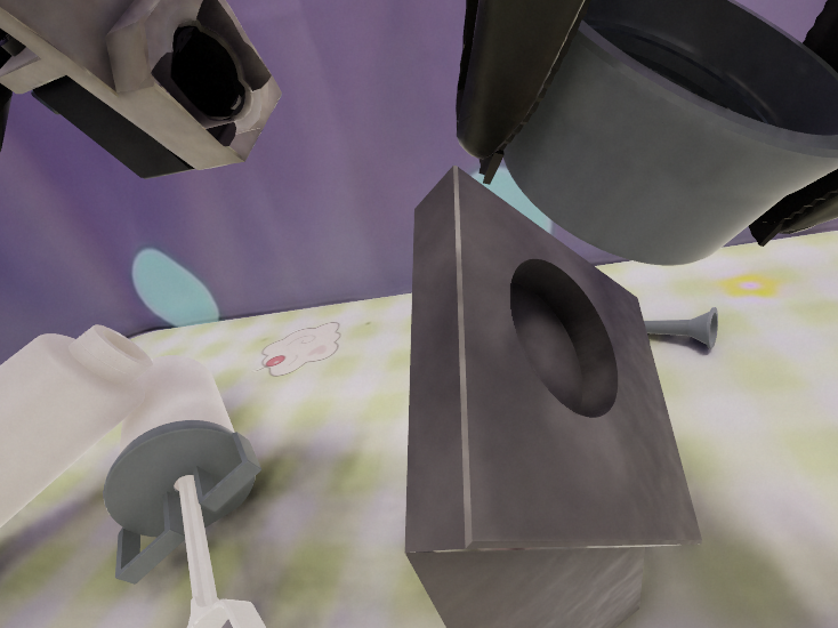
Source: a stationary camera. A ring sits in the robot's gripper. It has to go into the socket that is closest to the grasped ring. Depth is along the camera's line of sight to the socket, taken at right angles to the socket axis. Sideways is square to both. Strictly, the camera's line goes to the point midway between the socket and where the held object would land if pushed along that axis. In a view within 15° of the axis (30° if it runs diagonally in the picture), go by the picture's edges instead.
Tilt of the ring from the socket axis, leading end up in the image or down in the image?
Down

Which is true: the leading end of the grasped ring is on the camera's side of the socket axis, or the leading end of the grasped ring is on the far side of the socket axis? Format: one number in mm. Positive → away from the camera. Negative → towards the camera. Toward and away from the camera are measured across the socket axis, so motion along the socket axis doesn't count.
-15.9

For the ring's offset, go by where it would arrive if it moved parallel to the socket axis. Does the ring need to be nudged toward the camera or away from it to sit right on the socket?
Away from it

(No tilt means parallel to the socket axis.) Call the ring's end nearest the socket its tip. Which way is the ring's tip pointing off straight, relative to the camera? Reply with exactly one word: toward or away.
away

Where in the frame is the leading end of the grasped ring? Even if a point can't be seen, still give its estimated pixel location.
x=613, y=177

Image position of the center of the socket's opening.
x=569, y=334

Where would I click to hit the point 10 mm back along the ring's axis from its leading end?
x=666, y=91

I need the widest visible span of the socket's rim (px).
173

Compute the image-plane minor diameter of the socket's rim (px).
83

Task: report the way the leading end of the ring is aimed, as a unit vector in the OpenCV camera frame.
[-0.24, 0.48, 0.84]

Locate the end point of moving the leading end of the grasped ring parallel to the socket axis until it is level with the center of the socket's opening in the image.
x=483, y=276

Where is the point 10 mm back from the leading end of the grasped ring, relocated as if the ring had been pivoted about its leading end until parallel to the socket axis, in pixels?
x=696, y=115
